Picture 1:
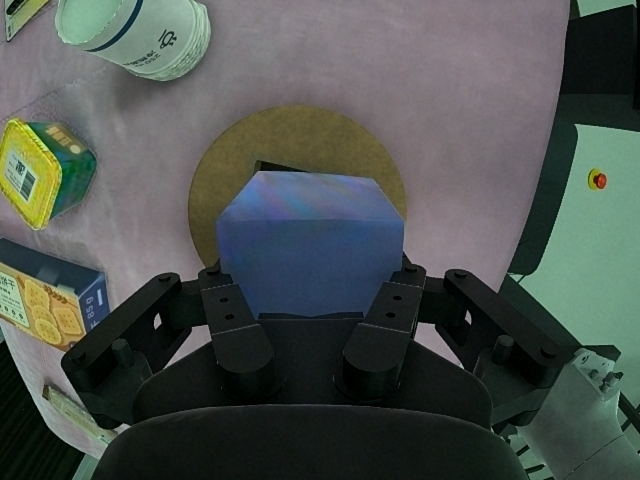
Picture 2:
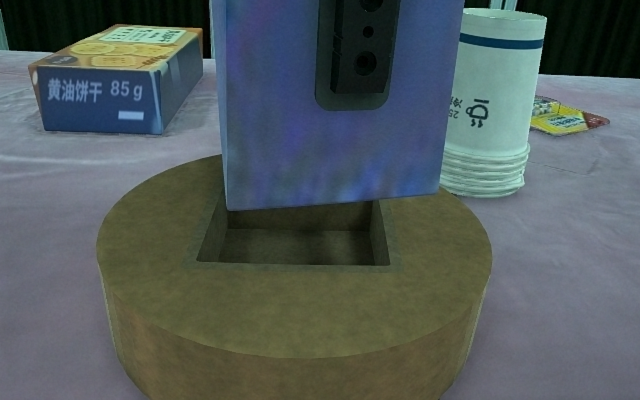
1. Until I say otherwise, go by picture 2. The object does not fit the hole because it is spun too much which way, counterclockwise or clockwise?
counterclockwise

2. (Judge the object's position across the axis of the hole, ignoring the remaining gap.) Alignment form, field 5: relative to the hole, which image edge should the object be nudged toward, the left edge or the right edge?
Left edge

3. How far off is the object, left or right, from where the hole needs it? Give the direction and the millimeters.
7.0 mm right

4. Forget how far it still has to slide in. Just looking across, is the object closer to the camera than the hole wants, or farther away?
closer

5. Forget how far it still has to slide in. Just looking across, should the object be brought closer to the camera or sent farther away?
farther away
